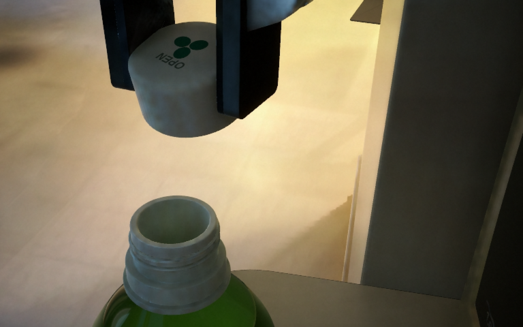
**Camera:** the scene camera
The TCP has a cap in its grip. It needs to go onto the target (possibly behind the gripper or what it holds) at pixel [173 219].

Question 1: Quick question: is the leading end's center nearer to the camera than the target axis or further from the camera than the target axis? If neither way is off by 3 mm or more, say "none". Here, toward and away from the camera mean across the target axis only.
Further
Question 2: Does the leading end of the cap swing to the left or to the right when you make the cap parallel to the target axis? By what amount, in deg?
9.0° left
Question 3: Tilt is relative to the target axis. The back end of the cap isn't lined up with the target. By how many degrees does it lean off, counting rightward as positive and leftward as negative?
-9.0°
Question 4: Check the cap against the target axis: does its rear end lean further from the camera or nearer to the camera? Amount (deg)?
12.6° nearer
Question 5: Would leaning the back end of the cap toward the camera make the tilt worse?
Yes
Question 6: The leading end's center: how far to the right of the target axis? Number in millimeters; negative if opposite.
+8.0
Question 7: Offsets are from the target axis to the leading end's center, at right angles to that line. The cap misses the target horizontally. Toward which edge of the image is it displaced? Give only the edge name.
right
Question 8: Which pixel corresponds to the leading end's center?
(196, 102)
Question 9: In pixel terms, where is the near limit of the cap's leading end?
(201, 138)
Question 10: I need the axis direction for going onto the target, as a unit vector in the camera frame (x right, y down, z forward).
[-0.02, 0.84, 0.54]
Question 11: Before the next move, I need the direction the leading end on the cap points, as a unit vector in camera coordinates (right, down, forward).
[0.10, 0.69, 0.72]
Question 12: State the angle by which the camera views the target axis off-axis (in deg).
52.3
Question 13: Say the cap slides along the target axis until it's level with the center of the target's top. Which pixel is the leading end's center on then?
(199, 193)
